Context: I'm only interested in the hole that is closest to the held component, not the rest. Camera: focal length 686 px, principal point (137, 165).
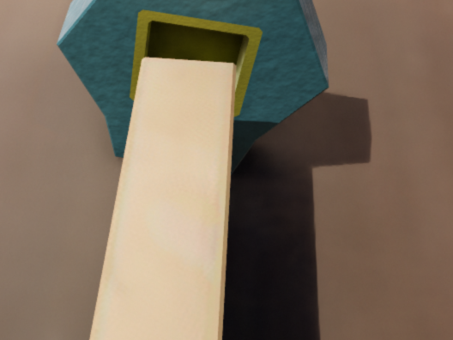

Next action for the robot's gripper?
Roll the held component 6 deg clockwise, as seen from its tail end. Then guide it straight in.
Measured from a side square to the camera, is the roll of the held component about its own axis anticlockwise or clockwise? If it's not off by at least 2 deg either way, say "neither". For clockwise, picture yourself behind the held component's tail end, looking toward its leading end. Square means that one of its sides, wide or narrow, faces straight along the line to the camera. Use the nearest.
anticlockwise
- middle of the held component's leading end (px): (187, 93)
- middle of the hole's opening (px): (191, 66)
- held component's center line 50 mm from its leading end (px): (175, 199)
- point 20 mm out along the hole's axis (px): (186, 102)
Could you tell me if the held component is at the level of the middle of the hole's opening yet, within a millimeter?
no
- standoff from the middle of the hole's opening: 15.5 mm
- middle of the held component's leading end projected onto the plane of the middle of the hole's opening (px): (191, 66)
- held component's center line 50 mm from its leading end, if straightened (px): (172, 199)
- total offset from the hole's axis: 0.4 mm
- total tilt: 1 deg
